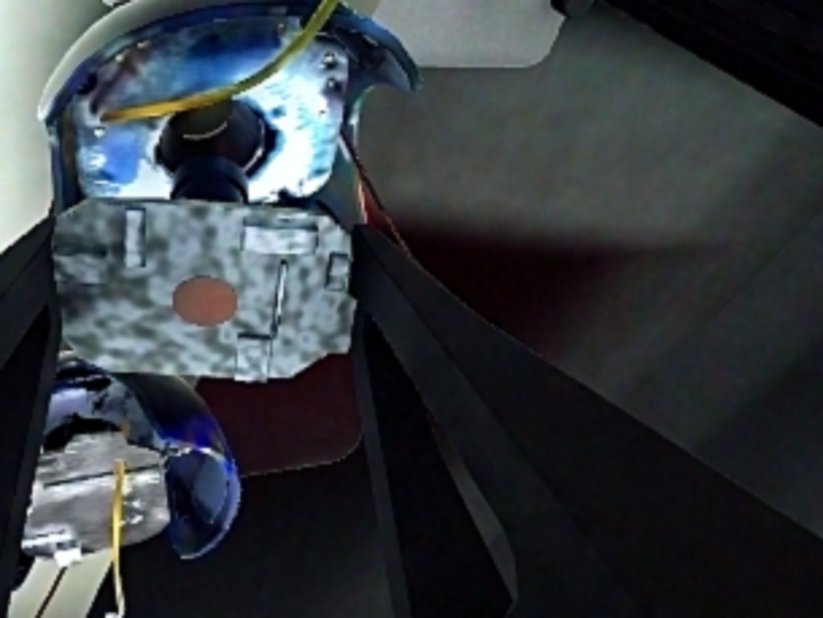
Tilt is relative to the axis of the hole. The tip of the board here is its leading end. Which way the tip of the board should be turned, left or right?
It should be turned to the left.

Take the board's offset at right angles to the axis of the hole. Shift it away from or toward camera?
Toward

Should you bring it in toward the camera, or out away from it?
In toward the camera

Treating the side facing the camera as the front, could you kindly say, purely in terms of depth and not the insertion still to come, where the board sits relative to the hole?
Behind it

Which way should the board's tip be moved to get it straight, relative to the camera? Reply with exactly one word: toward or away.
toward

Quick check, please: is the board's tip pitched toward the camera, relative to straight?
No

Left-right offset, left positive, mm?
3.3 mm

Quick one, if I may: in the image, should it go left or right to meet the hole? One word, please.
right

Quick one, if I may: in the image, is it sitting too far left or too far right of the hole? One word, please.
left
